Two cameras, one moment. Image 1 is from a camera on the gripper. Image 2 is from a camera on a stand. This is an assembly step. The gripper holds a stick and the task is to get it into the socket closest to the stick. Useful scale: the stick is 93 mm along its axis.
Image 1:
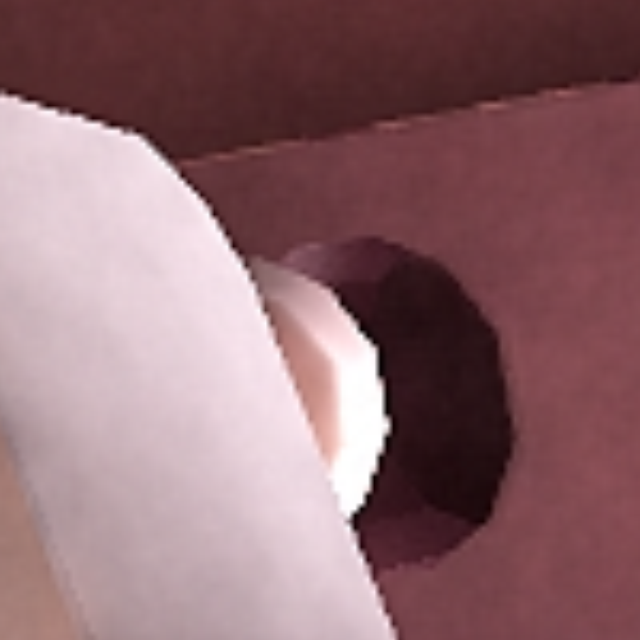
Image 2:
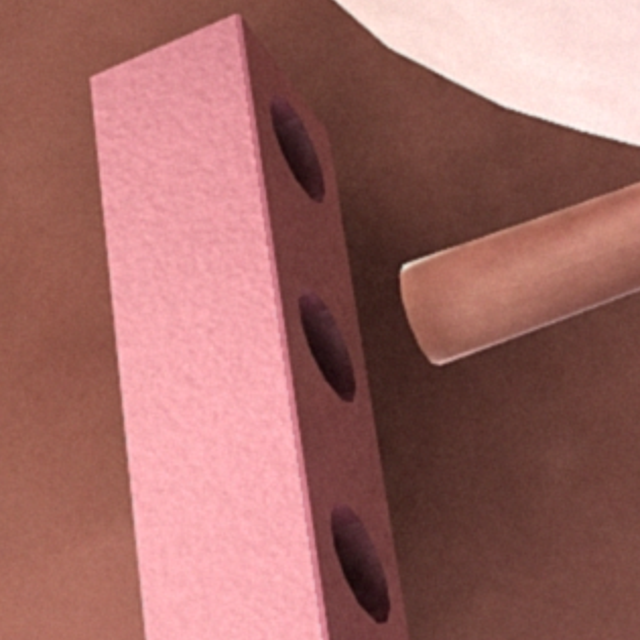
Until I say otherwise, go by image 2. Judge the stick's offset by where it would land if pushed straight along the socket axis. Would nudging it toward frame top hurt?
No
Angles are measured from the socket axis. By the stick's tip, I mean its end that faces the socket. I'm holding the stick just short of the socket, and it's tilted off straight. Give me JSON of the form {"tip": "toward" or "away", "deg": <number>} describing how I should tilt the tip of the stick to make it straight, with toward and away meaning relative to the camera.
{"tip": "toward", "deg": 2}
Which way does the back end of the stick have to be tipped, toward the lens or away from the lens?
Away from the lens
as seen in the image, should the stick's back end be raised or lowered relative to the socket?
it should be raised.
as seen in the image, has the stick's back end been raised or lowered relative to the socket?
it's been lowered.
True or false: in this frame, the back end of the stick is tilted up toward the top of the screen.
False
